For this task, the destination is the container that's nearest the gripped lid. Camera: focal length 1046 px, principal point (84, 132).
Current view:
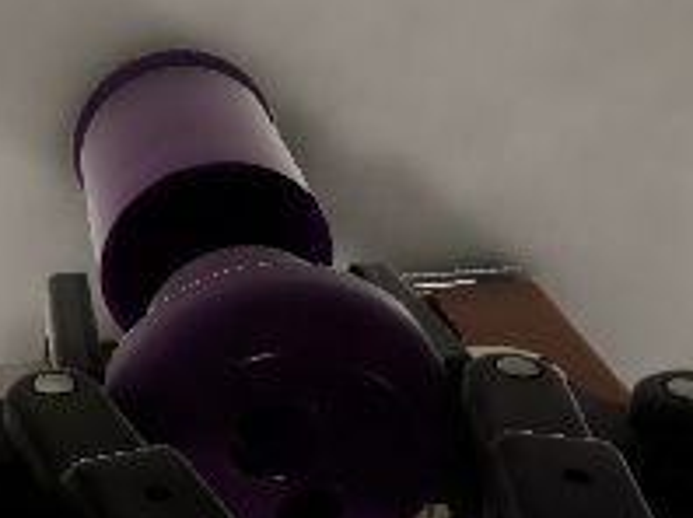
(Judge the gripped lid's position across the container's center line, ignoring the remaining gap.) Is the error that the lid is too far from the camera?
No
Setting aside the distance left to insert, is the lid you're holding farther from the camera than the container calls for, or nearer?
Nearer
